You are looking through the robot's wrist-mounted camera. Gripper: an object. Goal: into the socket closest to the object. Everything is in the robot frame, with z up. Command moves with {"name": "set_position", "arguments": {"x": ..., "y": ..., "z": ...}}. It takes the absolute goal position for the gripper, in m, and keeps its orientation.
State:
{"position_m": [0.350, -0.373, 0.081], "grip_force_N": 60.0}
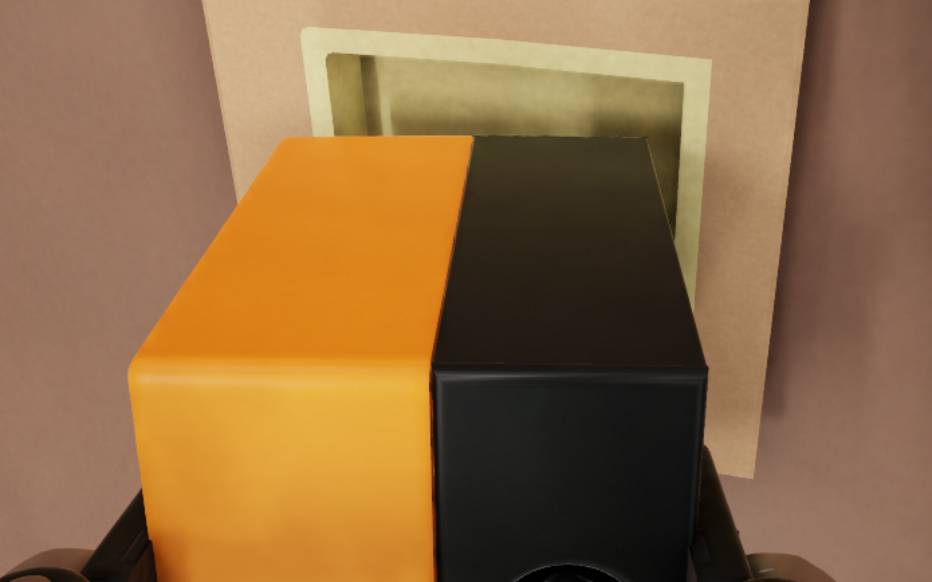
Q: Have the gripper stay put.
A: {"name": "set_position", "arguments": {"x": 0.350, "y": -0.373, "z": 0.081}}
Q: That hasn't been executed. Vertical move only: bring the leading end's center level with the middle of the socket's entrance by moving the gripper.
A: {"name": "set_position", "arguments": {"x": 0.350, "y": -0.373, "z": 0.067}}
